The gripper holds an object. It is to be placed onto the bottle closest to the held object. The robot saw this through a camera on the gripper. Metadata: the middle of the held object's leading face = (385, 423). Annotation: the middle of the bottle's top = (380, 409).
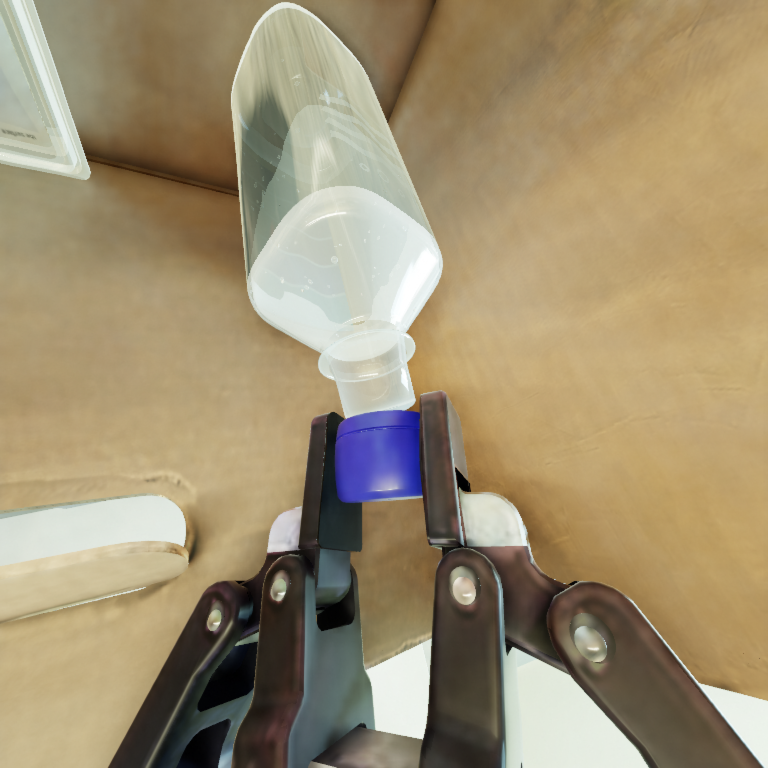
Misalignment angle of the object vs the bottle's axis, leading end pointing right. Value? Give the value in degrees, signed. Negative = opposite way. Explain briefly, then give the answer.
Leading end at (385, 423)
20 mm back along its center line: (389, 492)
If it were straight, that would be at (401, 490)
The difference has a component of 12.2 px left
At about 3.56 px/mm, that's 12.2 / 3.56 = 3.4 mm
Its tail end leans asin(3.4 / 20) = 10° that way, so its leading end points right
Answer: +10
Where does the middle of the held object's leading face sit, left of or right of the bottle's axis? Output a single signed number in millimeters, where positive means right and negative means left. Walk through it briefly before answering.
Leading end at (385, 423), bottle at (380, 409)
Gap along the axis ≈ 5.2 mm
Pushed straight on, it lands at (381, 407)
Its miss has a component of 0.8 px right
Scale that way ≈ 3.19 px/mm
Offset = 0.8 / 3.19 = 0.3 mm
Answer: +0.3
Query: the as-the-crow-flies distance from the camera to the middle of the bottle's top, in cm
9.8 cm
